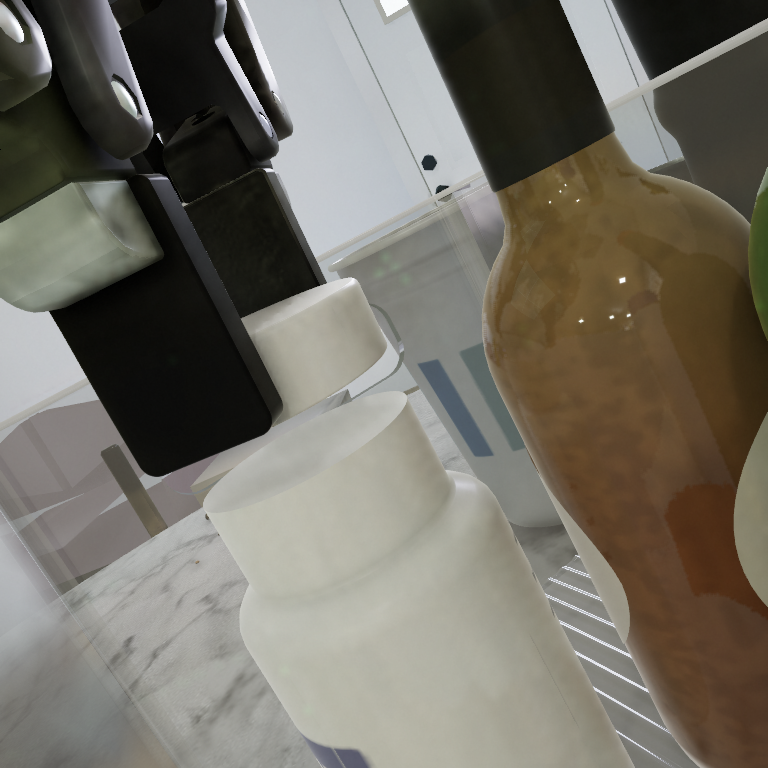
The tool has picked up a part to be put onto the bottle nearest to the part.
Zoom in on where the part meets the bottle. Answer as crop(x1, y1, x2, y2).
crop(160, 240, 550, 630)
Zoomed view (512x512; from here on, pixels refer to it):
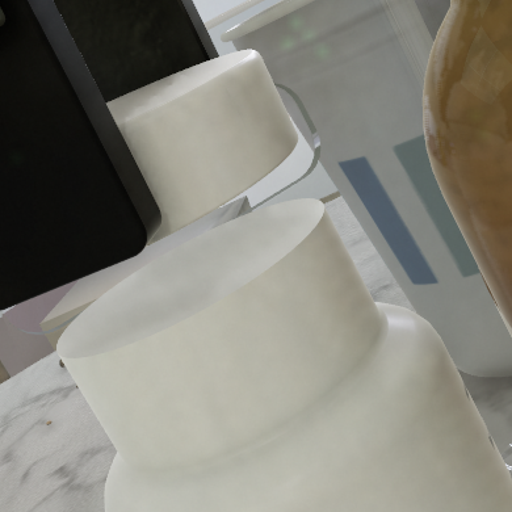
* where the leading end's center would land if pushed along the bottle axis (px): (178, 274)
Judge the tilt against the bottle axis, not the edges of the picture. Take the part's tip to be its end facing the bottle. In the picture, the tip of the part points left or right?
left
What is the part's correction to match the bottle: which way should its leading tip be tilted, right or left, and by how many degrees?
Right, 3 degrees
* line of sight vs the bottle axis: 77°
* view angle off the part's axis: 80°
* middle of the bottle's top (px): (190, 270)
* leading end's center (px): (141, 209)
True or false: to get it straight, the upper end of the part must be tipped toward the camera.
False
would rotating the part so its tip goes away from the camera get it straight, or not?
no
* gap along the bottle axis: 10.3 mm
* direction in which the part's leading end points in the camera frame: [0.40, 0.89, 0.22]
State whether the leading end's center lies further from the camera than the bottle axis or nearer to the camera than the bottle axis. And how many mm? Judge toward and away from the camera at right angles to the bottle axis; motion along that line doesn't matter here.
1.8 mm further
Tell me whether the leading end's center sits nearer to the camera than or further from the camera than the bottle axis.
further
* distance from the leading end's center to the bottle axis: 2.5 mm
